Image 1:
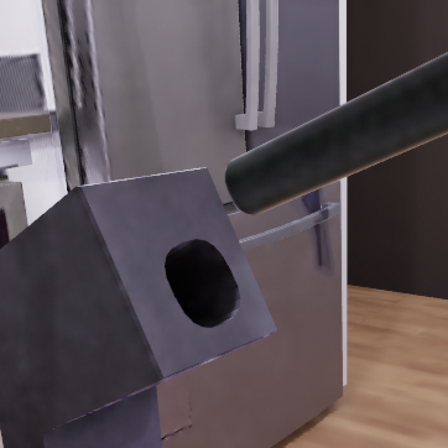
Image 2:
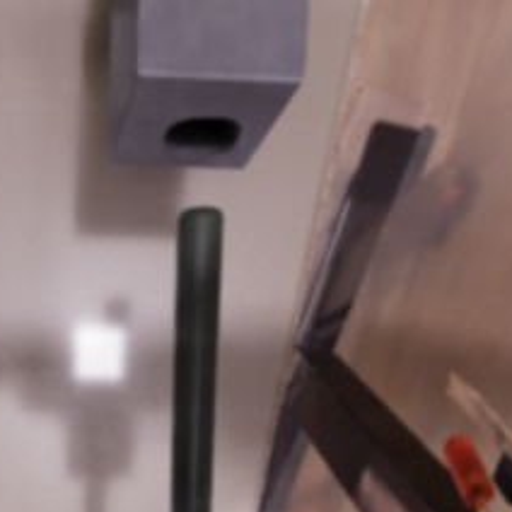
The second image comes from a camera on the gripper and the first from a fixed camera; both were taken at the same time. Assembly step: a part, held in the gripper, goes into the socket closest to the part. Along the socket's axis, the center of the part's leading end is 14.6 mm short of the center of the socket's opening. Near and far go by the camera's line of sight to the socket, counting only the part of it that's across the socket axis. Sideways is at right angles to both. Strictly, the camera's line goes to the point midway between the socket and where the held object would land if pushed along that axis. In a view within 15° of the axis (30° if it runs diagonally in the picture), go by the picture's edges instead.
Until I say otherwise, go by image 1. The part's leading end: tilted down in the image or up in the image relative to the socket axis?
Up
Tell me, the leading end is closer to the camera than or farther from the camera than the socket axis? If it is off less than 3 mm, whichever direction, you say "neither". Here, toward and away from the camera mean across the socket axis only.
neither
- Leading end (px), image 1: (241, 189)
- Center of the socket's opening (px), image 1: (203, 282)
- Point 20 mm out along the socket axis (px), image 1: (303, 227)
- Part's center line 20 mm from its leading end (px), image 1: (368, 130)
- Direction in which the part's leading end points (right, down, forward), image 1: [-0.73, 0.20, 0.66]
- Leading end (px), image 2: (199, 210)
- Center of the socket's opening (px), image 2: (201, 138)
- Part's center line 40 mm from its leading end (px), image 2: (192, 460)
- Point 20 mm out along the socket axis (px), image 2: (196, 263)
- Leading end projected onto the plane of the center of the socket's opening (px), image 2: (203, 111)
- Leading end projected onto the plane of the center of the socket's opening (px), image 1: (173, 233)
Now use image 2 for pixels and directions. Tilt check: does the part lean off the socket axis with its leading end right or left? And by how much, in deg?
Left, 1°
